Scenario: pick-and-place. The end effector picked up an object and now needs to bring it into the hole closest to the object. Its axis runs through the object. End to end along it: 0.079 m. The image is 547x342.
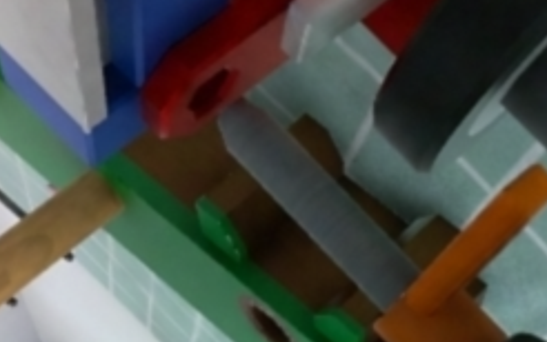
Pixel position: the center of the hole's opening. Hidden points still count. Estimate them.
[211, 93]

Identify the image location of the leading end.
[228, 109]

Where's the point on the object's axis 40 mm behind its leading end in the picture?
[418, 308]

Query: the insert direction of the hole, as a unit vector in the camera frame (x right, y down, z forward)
[-0.71, -0.71, 0.00]

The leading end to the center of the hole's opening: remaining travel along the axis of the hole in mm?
5.5 mm

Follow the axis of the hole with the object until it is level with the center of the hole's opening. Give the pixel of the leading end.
[201, 83]

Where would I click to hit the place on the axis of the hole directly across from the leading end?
[237, 119]

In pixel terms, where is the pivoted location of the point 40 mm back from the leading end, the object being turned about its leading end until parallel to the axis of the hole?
[423, 304]

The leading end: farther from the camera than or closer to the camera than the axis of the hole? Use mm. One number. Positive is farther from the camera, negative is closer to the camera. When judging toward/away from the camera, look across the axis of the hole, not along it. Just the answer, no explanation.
-6.1

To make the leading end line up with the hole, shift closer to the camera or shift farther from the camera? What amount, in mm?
Farther, 6.1 mm

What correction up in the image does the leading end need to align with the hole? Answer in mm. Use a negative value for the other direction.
0.0
